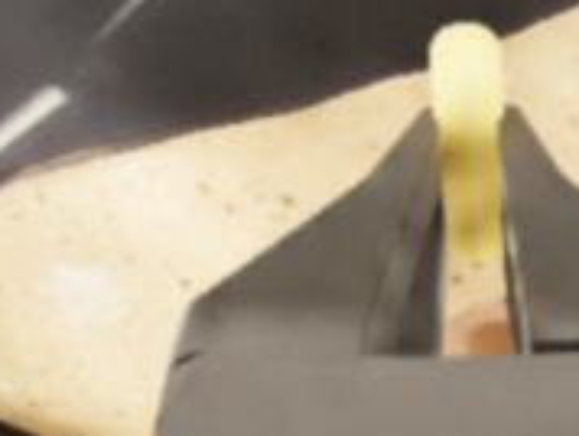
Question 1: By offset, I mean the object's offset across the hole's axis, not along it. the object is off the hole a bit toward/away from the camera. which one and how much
away, 2 mm

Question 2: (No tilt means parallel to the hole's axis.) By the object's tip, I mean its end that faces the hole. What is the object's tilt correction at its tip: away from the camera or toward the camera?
The tip needs 9° away from the camera.

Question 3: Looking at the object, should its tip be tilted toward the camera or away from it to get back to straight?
away

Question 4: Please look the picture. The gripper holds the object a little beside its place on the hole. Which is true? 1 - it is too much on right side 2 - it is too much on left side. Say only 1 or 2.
2

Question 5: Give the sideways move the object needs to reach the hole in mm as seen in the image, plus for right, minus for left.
+2 mm

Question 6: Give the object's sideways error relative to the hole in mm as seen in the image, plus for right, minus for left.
-2 mm
